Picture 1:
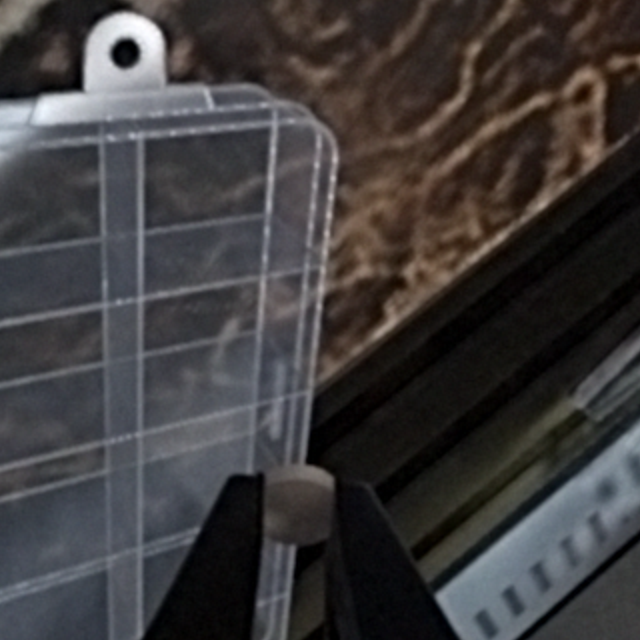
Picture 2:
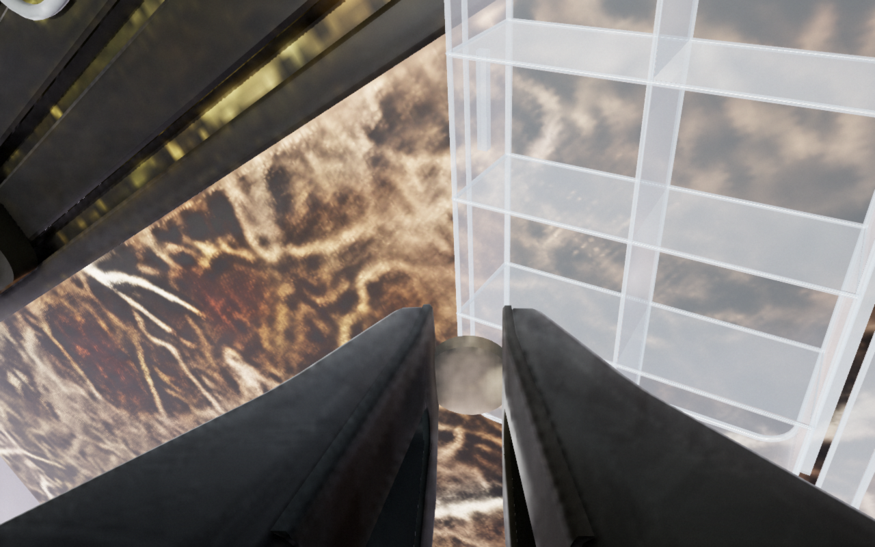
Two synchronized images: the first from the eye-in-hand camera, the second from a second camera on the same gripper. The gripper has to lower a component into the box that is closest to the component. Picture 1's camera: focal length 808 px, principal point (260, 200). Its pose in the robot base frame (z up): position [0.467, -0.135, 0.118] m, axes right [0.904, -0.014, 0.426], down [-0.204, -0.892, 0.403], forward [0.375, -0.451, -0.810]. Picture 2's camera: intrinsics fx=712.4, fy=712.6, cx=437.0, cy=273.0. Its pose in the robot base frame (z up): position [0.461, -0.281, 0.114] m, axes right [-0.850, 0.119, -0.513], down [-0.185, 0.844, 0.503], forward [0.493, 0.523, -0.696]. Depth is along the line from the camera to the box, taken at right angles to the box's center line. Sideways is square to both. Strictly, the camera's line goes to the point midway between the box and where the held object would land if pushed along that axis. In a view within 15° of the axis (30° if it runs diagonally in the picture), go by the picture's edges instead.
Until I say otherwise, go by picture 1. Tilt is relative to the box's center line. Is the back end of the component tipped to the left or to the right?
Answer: left
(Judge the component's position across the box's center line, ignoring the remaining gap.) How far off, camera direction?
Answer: 20 mm too close to the camera.
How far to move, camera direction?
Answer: 20 mm away from the camera.
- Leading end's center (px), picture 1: (296, 491)
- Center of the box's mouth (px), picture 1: (226, 468)
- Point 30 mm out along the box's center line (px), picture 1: (309, 610)
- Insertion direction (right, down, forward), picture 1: [-0.43, -0.40, 0.81]
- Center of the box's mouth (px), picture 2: (539, 148)
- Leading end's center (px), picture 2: (470, 364)
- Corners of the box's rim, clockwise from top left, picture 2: (450, 57), (647, 84), (627, 239), (455, 197)
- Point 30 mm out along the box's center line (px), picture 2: (437, 242)
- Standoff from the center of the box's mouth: 27 mm
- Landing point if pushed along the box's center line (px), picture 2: (549, 267)
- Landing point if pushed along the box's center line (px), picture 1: (217, 372)
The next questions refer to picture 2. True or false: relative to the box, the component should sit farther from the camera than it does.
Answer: False
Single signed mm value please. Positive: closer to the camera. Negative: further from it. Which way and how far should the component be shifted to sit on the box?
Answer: 16
